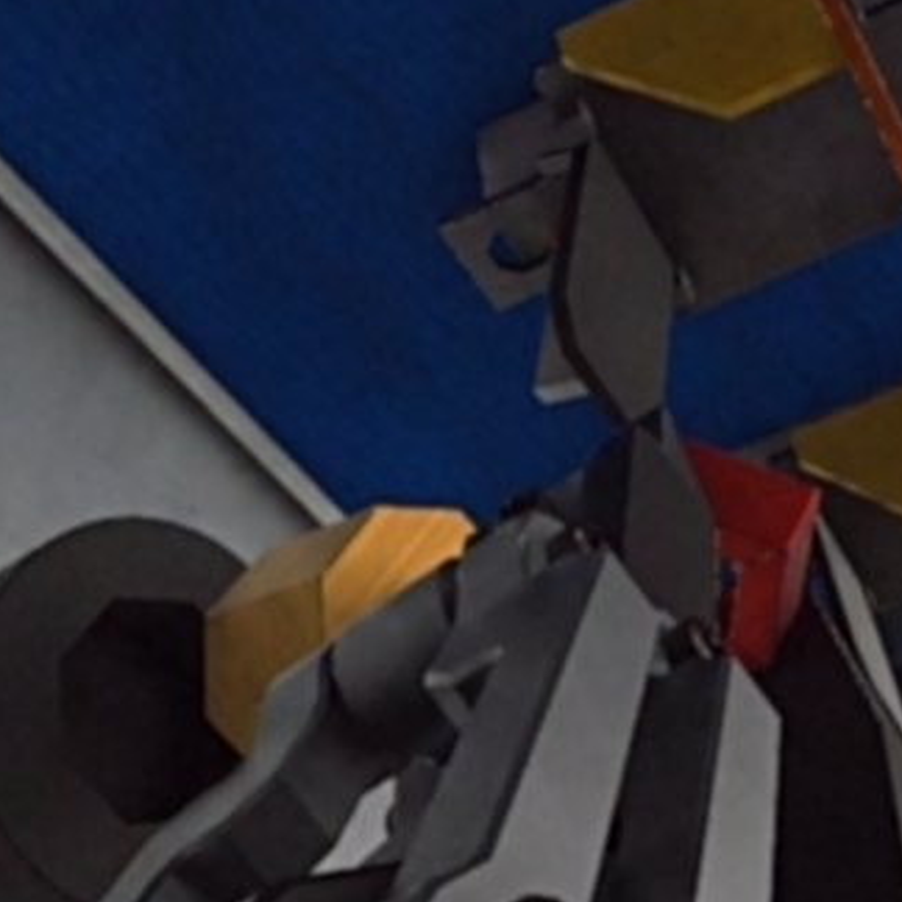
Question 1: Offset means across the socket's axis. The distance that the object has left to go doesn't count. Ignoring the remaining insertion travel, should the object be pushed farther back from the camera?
No.
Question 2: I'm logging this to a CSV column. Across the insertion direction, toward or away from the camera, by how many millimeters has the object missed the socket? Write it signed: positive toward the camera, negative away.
-6
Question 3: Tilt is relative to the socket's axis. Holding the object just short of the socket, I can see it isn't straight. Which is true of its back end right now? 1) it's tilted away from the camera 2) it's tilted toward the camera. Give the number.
2
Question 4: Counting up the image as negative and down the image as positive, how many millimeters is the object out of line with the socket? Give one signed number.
+3 mm
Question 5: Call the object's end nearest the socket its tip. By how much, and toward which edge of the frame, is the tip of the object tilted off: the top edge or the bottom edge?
4° toward the top edge
